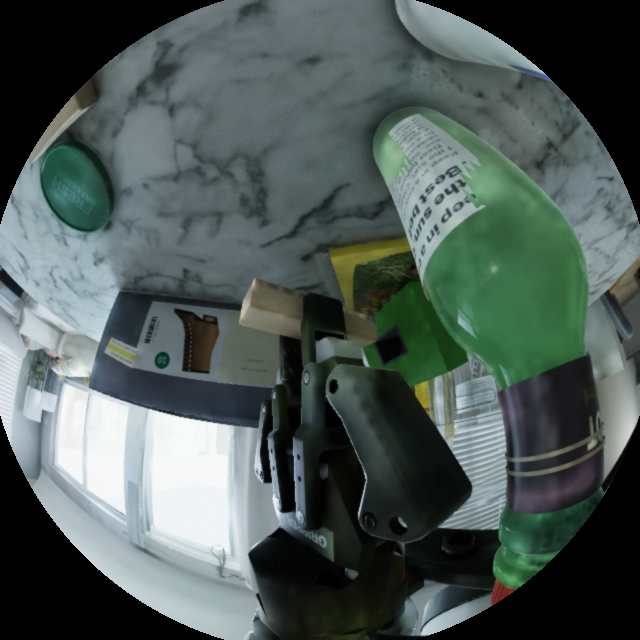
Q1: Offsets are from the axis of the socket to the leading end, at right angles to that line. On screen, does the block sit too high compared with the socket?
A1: Yes
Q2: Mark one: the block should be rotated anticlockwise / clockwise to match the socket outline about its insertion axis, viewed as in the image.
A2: anticlockwise
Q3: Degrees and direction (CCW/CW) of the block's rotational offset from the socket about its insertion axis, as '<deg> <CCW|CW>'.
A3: 6 CW
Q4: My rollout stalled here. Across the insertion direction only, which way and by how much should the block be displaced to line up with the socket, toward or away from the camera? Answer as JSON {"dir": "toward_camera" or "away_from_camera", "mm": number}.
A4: {"dir": "away_from_camera", "mm": 19.8}
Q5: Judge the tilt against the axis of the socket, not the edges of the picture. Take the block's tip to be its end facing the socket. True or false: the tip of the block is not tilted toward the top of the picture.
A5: True
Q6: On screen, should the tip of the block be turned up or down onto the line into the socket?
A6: up
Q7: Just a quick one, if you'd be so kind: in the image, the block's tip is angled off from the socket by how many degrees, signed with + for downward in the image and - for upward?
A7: +20°
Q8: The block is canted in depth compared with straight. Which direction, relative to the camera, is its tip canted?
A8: Away from the camera
